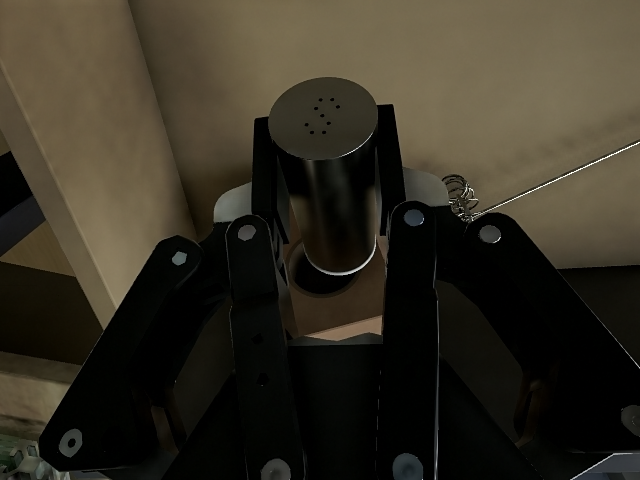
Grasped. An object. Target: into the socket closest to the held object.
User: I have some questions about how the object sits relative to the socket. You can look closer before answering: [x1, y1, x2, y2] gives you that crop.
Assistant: [140, 0, 500, 360]
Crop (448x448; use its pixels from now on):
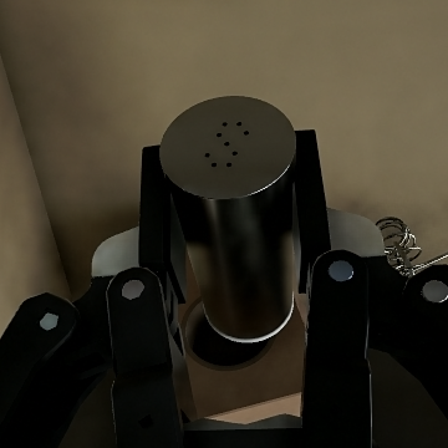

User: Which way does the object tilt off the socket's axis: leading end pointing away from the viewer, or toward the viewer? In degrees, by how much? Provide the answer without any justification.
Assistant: 6° away

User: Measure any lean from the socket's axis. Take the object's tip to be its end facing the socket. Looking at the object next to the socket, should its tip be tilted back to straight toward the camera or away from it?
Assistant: Its tip should be tilted back toward the camera.

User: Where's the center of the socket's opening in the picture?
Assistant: (228, 326)

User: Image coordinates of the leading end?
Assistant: (248, 301)

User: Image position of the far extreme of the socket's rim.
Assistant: (222, 291)

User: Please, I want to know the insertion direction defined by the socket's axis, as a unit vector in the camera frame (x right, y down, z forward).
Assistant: [0.12, 0.54, 0.83]

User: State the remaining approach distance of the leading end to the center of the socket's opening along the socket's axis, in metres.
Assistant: 0.0162 m

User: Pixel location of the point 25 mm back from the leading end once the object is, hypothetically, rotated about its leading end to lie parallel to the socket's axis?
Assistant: (241, 260)

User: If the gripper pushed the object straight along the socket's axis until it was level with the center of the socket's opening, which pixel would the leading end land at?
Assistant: (251, 324)

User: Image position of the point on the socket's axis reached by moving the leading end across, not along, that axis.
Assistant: (223, 304)
